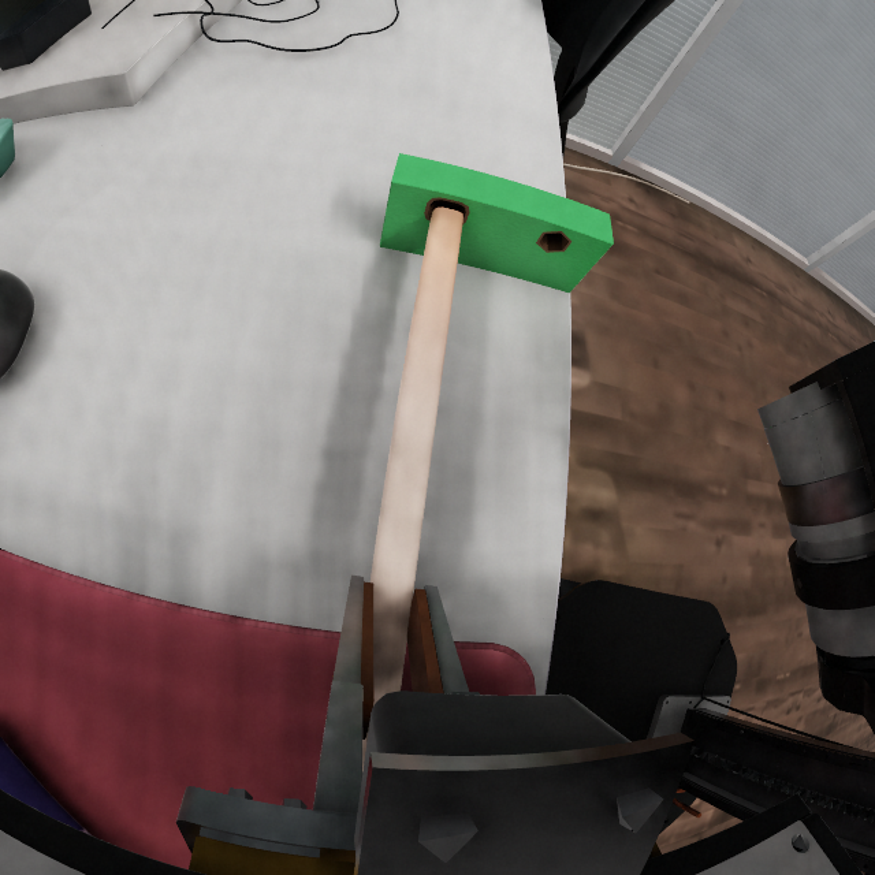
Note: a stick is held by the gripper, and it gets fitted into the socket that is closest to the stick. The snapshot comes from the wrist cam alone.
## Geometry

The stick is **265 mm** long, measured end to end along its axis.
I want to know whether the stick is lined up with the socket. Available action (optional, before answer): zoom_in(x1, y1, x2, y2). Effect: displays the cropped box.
zoom_in(370, 160, 510, 300)
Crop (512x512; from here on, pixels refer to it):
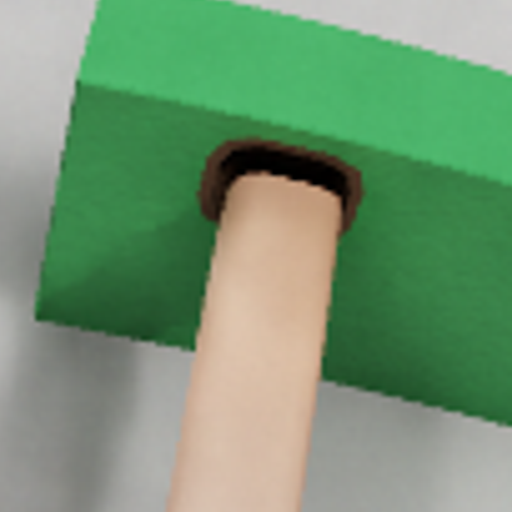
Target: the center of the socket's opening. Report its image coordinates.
(280, 193)
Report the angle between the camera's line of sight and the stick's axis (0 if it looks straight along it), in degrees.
45
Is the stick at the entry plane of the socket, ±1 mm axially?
Yes
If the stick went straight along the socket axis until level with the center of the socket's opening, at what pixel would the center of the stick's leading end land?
(281, 210)
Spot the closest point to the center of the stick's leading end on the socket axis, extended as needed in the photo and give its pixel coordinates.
(279, 196)
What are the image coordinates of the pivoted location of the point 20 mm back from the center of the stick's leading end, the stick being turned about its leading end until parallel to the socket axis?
(262, 340)
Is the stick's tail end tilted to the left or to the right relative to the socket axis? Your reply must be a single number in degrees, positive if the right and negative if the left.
-1
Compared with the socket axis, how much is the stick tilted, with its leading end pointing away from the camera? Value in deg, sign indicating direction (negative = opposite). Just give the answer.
1
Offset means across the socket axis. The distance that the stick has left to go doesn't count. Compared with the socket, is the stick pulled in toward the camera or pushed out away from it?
Pushed out
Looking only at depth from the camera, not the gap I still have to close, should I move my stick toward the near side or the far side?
Toward the near side.
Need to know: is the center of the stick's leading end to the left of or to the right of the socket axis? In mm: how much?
0.5 mm right
